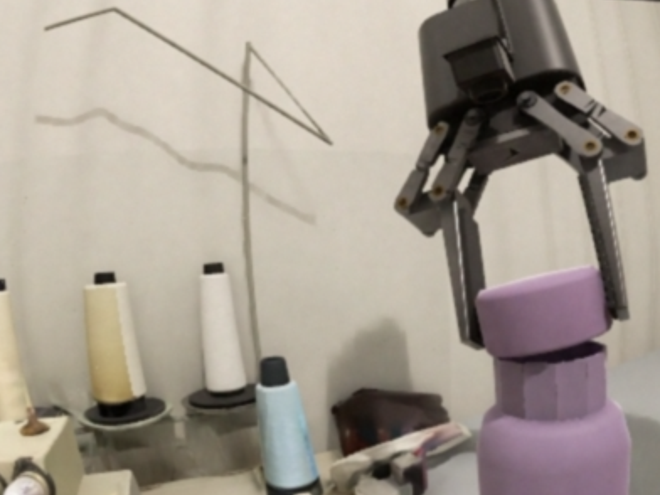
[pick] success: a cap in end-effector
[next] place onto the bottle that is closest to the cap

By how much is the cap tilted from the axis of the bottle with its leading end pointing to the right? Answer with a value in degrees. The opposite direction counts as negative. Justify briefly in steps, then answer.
Leading end at (549, 338)
20 mm back along its center line: (540, 293)
If it were straight, that would be at (547, 292)
The difference has a component of 7.3 px to the left
At about 2.34 px/mm, that's 7.3 / 2.34 = 3.1 mm
Its rear end leans asin(3.1 / 20) = 9° that way, so its leading end points to the right
So: +9
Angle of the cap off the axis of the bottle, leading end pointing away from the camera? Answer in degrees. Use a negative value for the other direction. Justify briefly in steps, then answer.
If it were straight, the cap would be seen about 79° from end-on
It's seen about 80° from end-on
Its rear end leans 80 - 79 = 1° further from the camera, so its leading end points nearer to the camera
So: -1
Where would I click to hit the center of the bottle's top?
(550, 350)
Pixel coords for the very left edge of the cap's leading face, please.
(487, 352)
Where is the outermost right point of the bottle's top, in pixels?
(607, 346)
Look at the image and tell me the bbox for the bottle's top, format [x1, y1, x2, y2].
[493, 338, 606, 363]
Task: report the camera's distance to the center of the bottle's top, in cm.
20.2 cm
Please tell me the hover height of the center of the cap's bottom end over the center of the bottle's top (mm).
5.0 mm
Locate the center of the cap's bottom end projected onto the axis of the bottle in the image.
(549, 338)
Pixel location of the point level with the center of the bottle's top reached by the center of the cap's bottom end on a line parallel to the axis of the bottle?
(550, 350)
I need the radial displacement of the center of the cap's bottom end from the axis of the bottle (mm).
0.3 mm
